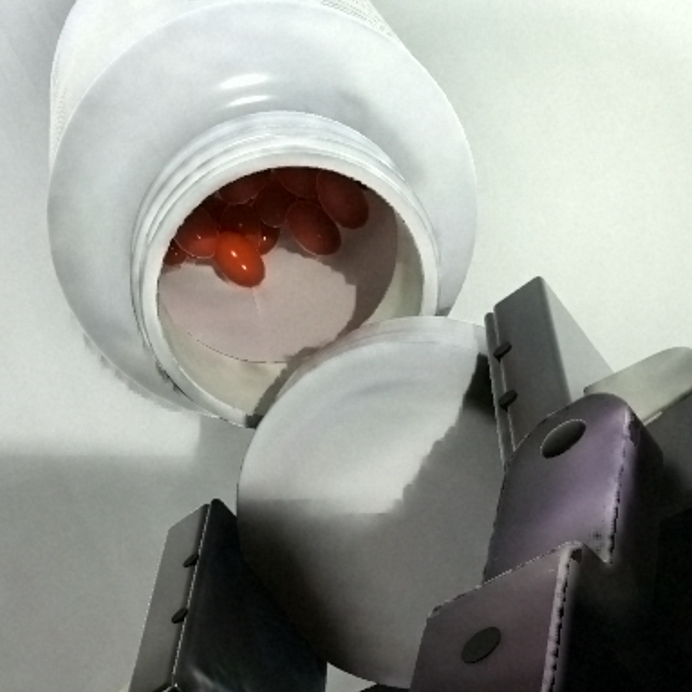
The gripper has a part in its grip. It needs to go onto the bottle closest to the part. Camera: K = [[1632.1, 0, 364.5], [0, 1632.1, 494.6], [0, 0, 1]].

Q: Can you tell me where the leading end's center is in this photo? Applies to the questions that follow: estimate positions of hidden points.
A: (427, 489)
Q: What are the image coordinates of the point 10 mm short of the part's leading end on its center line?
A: (417, 518)
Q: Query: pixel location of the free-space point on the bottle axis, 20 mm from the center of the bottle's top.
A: (315, 366)
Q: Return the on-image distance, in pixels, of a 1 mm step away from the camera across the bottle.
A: 8.0
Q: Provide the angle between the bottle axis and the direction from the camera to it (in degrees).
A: 22°
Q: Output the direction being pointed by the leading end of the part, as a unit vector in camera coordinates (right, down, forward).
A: [0.15, -0.31, 0.94]
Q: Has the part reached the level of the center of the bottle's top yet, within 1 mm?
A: no
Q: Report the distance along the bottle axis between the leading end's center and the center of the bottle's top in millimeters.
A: 18.1 mm
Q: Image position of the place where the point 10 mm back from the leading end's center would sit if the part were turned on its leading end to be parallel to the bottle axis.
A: (446, 533)
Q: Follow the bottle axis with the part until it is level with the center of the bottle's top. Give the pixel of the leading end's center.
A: (398, 420)
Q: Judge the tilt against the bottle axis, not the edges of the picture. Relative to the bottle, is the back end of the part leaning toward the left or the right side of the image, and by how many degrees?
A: Toward the left side, 14 degrees
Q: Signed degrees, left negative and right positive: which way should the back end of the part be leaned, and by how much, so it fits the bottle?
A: +14°
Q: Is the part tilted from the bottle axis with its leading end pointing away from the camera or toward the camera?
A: away
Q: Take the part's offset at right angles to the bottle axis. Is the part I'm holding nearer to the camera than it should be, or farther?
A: It's farther than it should be.
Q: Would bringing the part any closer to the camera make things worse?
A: No
